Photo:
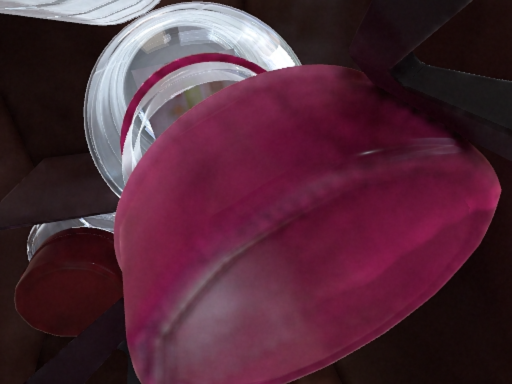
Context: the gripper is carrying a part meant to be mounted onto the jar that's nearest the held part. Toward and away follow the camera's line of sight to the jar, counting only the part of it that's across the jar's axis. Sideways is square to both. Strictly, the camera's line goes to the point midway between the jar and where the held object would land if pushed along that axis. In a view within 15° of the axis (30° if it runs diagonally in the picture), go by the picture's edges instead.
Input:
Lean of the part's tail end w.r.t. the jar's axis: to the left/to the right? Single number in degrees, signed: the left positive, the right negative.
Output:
-1

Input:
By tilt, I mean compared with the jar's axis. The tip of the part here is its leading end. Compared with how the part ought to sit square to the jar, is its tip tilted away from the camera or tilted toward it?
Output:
Toward it

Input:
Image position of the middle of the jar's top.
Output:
(226,173)

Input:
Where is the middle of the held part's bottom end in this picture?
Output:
(280,220)

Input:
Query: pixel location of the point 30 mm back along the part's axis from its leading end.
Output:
(322,290)

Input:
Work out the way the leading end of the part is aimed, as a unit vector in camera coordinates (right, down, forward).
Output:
[-0.36, -0.62, 0.70]

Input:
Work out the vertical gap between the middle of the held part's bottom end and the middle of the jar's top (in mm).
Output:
52.1 mm

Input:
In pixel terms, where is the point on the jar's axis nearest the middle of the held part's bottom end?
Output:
(250,229)

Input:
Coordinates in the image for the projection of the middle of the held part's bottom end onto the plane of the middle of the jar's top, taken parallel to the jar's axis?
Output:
(247,166)

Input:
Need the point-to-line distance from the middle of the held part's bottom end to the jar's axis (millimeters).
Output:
11.4 mm
